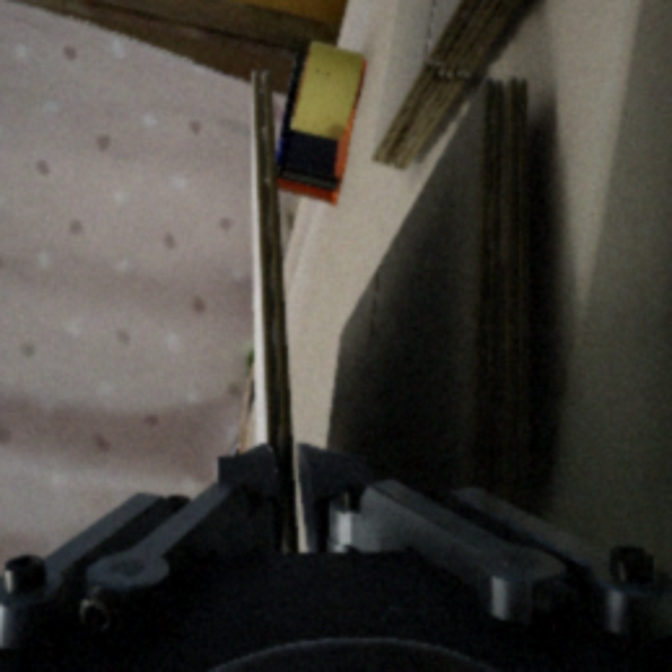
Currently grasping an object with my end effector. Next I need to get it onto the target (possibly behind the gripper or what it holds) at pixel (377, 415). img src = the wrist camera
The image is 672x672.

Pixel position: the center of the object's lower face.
[278, 439]

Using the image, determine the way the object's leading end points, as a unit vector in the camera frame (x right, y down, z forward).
[1.00, -0.02, -0.01]

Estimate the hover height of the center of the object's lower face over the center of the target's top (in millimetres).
37.1 mm

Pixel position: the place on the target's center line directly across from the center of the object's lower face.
[285, 393]

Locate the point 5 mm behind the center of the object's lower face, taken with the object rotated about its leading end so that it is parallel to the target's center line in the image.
[265, 436]

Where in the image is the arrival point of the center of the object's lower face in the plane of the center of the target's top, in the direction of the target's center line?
[374, 463]

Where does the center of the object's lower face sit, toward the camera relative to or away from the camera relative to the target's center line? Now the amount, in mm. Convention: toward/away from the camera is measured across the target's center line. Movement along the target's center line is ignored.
Can't tell exactly from this view: somewhere between 22.0 mm toward and 3.0 mm toward. A closer look or another angle would help.

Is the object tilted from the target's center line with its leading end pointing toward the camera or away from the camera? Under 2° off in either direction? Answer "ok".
Toward

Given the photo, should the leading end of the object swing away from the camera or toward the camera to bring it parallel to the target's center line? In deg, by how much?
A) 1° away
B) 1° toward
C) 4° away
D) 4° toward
C

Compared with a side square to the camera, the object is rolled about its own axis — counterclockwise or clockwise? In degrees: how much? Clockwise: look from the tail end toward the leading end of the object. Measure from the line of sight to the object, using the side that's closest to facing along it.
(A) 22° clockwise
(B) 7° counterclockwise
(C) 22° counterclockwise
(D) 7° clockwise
C

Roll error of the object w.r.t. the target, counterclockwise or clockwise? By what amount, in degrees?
Counterclockwise, 3°

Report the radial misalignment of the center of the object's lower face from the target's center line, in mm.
20.2 mm

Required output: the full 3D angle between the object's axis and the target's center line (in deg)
15°
